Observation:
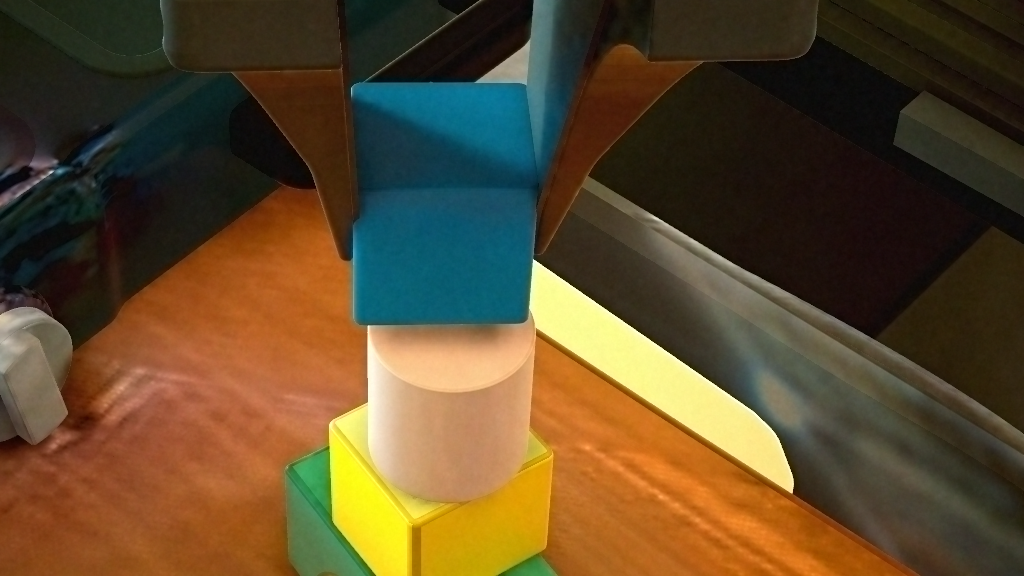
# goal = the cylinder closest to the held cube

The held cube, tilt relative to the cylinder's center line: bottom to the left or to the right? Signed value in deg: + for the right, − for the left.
0.0
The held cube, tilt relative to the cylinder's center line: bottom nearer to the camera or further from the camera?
Nearer
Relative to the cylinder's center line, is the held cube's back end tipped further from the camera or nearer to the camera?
Further
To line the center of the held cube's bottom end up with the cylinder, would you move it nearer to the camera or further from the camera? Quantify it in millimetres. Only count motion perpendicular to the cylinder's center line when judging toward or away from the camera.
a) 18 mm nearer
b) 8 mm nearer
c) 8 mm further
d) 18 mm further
b
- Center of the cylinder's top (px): (451, 327)
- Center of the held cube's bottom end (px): (438, 269)
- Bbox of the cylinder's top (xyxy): [367, 267, 535, 390]
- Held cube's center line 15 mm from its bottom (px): (440, 200)
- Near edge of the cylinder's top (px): (450, 391)
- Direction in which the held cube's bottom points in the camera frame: [-0.04, 0.75, 0.65]
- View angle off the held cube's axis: 49.5 degrees
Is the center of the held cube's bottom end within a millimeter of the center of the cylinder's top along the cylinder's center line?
No
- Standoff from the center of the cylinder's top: 5 mm
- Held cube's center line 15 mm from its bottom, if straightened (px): (440, 205)
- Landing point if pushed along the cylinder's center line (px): (437, 291)
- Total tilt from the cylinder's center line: 5.0 degrees
